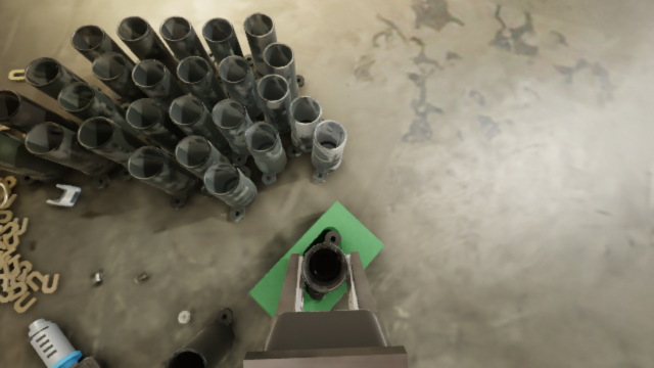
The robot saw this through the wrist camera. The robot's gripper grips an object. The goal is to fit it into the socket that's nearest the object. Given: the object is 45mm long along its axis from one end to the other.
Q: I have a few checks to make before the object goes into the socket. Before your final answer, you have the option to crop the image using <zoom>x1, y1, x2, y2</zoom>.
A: <zoom>250, 190, 410, 350</zoom>
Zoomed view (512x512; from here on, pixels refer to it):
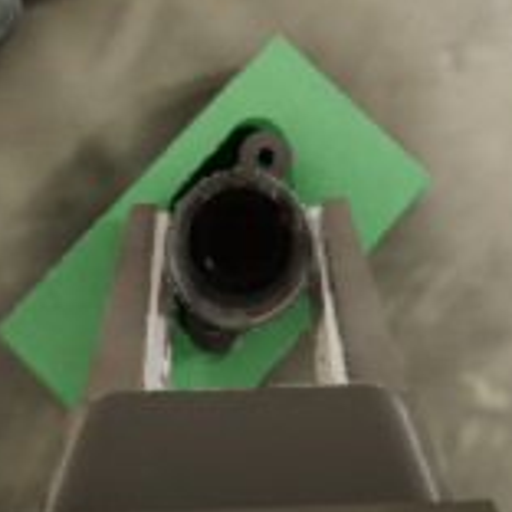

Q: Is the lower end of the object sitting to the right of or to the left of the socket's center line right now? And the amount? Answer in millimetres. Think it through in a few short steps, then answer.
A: Leading end at [240, 237], socket at [232, 236]
Gap along the axis ≈ 1.7 mm
Pushed straight in, it lands at [240, 236]
Its miss has a component of 8.0 px to the right
Scale that way ≈ 5.14 px/mm
Offset = 8.0 / 5.14 = 1.6 mm
=> 1.6 mm right

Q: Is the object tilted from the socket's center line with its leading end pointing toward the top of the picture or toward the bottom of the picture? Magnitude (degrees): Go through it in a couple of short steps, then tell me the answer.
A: Leading end at [240, 237]
30 mm back along its center line: [240, 243]
If it were straight, that would be at [251, 249]
The difference has a component of 6.2 px toward the top of the picture
At about 6.67 px/mm, that's 6.2 / 6.67 = 0.9 mm
Its rear end leans asin(0.9 / 30) = 2° that way, so its leading end points toward the bottom of the picture
=> 2° down

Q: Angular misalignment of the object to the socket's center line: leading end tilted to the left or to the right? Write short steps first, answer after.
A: Leading end at [240, 237]
30 mm back along its center line: [240, 243]
If it were straight, that would be at [251, 249]
The difference has a component of 11.4 px to the left
At about 6.35 px/mm, that's 11.4 / 6.35 = 1.8 mm
Its rear end leans asin(1.8 / 30) = 3° that way, so its leading end points to the right
=> right
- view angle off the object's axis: 2°
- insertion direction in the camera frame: [-0.06, 0.24, 0.97]
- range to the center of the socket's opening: 16.8 cm
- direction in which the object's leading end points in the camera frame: [0.00, 0.27, 0.96]
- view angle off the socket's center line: 4°
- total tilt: 4°
